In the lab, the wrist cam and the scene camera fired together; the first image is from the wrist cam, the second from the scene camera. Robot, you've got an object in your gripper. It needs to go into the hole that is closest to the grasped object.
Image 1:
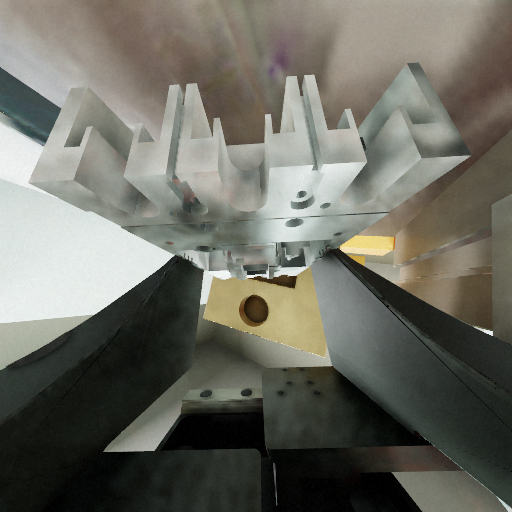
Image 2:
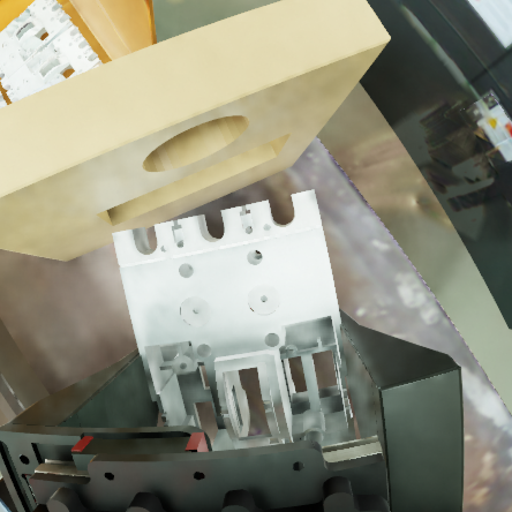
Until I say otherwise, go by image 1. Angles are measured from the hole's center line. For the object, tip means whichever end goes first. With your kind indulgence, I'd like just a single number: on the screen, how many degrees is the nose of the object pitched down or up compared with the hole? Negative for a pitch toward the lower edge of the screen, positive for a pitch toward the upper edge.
-5°
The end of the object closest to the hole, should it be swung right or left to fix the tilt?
It should be swung right.
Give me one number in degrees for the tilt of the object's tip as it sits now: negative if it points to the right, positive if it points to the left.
+13°
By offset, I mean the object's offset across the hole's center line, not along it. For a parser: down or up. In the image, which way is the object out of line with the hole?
up
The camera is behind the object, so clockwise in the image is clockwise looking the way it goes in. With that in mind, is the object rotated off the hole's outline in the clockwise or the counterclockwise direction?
It's rotated off in the counterclockwise direction.
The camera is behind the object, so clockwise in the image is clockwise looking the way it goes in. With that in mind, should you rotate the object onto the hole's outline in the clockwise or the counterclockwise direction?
Rotate it in the clockwise direction.
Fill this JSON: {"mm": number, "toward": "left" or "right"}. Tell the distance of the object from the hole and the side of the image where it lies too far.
{"mm": 2.1, "toward": "left"}
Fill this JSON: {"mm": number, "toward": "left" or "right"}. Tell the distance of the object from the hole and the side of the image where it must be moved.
{"mm": 2.1, "toward": "right"}
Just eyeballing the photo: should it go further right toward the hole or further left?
It should go further right.
